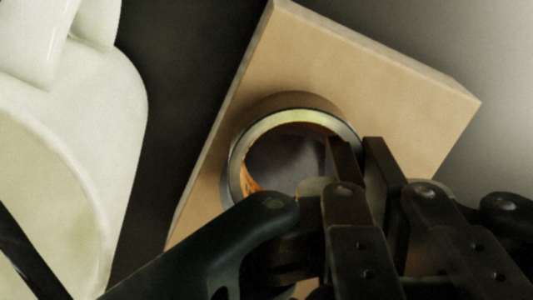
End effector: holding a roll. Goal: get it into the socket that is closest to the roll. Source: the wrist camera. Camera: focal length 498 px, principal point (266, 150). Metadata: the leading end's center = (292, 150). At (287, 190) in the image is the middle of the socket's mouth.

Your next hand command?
Tilt the roll's rear end 5° to the far side, pivoting on its leading end. Shift the roll 0.35 cm left and 1.95 cm to the far side. Then push it straight in.
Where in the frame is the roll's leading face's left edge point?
(230, 157)
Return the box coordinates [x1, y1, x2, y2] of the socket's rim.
[227, 134, 348, 239]
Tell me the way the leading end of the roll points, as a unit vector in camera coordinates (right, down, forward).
[0.00, -0.33, 0.94]
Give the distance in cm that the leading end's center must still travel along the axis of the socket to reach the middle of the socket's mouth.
0.48 cm
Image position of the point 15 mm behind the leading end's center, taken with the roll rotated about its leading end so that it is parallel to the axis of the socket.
(294, 168)
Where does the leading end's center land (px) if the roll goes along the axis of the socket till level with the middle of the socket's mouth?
(291, 145)
